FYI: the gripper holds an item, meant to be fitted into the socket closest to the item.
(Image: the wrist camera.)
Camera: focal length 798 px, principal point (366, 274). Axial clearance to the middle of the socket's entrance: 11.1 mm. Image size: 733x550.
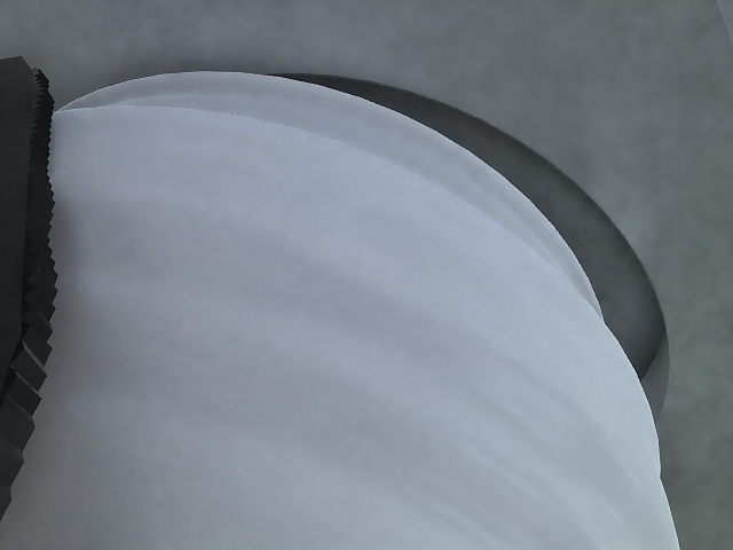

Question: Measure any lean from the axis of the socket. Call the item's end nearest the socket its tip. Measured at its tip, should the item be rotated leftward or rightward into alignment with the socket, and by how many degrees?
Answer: Rightward, 5°

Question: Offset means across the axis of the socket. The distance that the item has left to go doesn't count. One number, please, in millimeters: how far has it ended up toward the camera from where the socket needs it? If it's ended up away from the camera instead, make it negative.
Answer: +9.7 mm

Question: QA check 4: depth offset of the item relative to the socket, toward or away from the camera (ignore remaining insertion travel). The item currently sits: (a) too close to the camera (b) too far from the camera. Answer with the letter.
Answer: a
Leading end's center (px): (286, 348)
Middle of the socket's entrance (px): (349, 350)
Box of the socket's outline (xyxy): [76, 73, 666, 527]
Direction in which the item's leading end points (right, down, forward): [0.20, -0.66, 0.72]
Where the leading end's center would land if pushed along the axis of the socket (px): (326, 268)
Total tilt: 5°
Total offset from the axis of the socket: 11.2 mm
